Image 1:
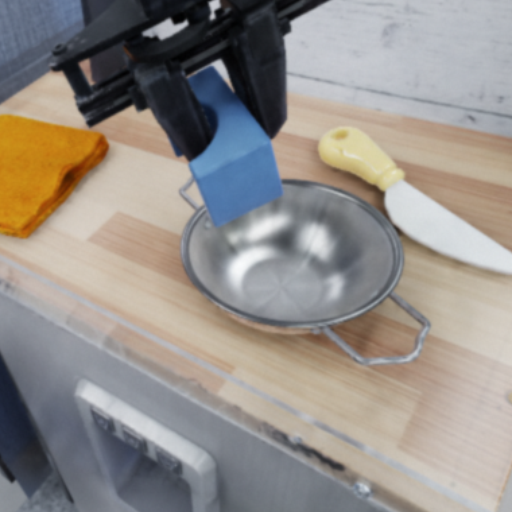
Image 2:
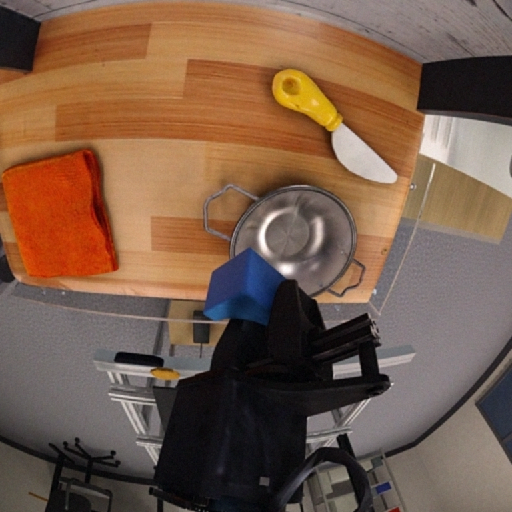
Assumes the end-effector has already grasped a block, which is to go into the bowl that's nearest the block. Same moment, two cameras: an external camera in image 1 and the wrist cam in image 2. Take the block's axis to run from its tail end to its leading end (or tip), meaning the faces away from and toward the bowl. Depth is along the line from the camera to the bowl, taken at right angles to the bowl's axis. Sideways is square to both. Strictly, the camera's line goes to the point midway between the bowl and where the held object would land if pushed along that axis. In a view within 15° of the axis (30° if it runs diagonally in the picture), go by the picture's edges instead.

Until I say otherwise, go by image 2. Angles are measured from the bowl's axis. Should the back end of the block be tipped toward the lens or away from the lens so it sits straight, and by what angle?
Toward the lens, 9°
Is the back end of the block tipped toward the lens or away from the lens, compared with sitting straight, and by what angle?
Away from the lens, 9°
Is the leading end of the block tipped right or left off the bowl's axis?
Right
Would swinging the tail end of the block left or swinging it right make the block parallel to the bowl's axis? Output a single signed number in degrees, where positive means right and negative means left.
15
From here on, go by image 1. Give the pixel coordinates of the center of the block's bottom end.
(223, 169)
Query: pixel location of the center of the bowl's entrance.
(286, 244)
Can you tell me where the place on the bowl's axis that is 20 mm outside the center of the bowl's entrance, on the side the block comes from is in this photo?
(291, 210)
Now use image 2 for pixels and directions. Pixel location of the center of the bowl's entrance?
(297, 251)
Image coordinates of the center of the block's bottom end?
(265, 287)
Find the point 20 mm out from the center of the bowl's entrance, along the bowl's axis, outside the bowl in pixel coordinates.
(305, 265)
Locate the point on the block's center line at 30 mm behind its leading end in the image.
(263, 330)
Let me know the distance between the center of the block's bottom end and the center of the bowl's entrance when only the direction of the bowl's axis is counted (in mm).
36.5 mm
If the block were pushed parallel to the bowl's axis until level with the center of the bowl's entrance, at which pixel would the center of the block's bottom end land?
(256, 258)
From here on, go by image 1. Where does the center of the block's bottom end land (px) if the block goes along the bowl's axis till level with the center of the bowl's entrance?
(223, 233)
